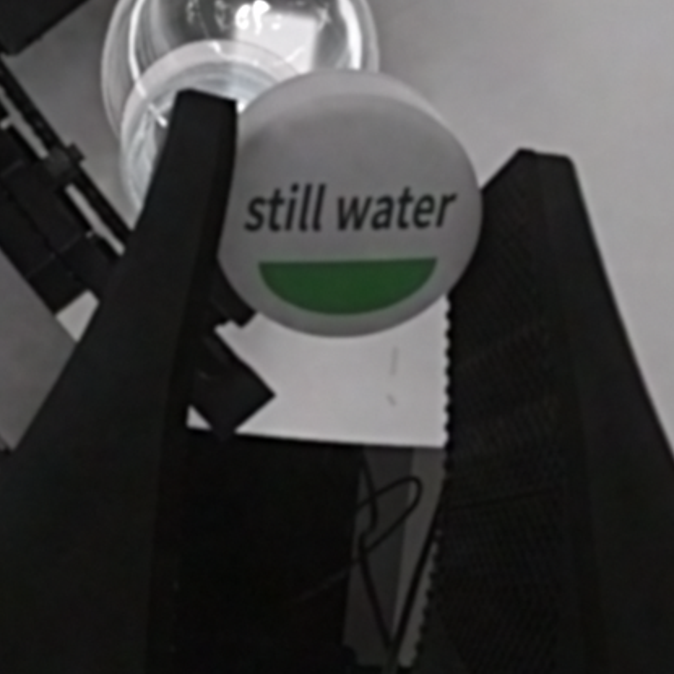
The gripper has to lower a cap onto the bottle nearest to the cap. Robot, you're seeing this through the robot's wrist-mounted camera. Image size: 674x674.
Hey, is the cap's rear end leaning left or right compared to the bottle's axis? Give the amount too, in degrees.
6 degrees right

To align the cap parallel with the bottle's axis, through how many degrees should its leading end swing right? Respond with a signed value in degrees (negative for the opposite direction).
+6

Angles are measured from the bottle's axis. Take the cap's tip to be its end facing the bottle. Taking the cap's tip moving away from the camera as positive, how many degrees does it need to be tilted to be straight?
2°

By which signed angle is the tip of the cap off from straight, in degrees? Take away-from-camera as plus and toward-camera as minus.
-2°

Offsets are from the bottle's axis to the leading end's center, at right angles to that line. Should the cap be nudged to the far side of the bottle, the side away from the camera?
Yes

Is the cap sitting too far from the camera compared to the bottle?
No
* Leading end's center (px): [336, 187]
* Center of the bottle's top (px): [212, 174]
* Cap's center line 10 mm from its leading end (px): [348, 219]
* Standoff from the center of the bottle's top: 15 mm
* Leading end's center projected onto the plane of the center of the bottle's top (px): [331, 153]
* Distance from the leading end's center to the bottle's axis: 17 mm
